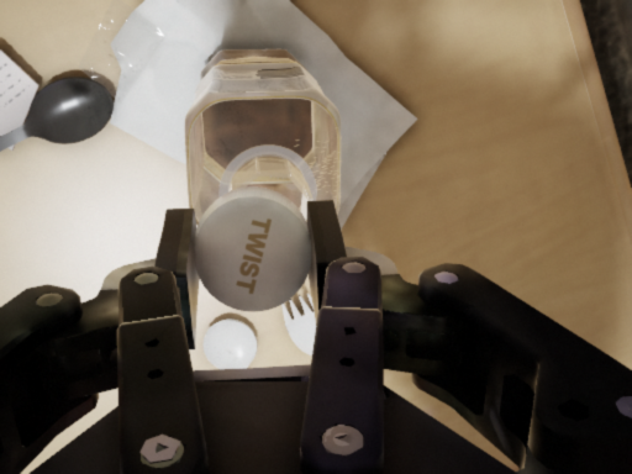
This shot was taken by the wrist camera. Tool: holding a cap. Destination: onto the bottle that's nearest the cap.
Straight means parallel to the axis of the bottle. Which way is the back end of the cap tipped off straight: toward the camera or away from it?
The back end is tipped toward the camera.
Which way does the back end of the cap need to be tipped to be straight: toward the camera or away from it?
The back end needs to be tipped away from the camera.
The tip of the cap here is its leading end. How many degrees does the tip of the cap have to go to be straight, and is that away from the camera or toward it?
14°, toward the camera
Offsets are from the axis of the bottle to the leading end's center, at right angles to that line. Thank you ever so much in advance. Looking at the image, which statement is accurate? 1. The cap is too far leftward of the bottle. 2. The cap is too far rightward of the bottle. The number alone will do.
1
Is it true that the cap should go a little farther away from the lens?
No
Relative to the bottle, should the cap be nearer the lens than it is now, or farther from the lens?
Nearer
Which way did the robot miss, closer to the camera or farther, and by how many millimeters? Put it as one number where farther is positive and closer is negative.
+2 mm
